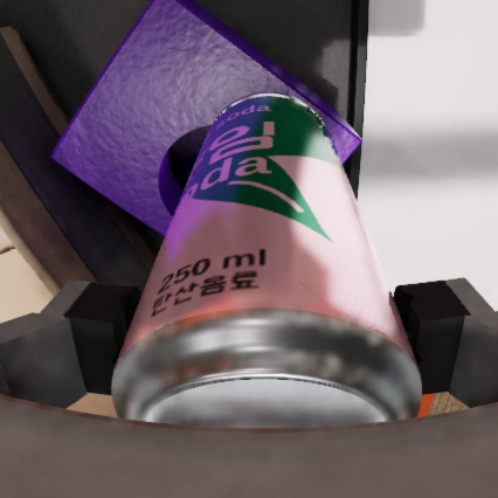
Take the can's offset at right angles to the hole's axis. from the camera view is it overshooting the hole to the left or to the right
to the right
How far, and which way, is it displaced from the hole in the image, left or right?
21 mm right
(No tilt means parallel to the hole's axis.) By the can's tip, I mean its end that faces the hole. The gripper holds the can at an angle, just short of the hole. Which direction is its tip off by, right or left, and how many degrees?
Right, 4.2 degrees
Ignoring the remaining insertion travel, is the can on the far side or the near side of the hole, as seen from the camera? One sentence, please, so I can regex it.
It is on the near side.
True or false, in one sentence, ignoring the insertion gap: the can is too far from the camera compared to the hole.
False, it is not too far from the camera.
